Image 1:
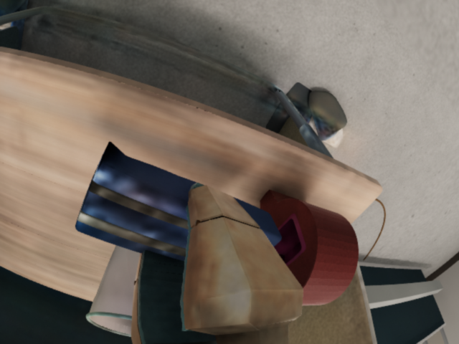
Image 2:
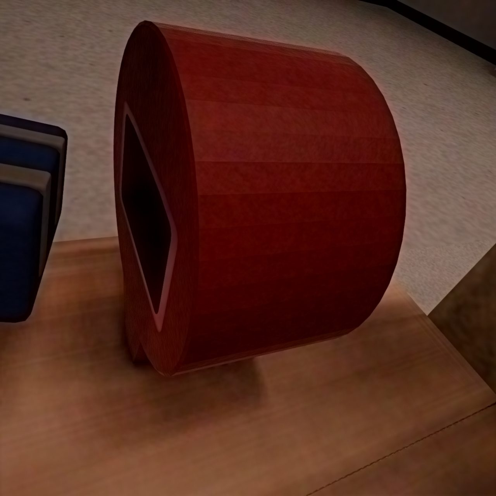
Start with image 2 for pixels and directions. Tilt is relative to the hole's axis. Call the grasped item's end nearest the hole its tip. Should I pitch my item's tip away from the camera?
Yes.
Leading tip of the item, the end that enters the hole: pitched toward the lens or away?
Toward the lens
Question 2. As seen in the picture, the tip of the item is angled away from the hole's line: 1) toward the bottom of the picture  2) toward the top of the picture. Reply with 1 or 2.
1
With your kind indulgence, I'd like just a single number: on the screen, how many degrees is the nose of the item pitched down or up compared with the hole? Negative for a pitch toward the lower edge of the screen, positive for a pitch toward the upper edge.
-12°
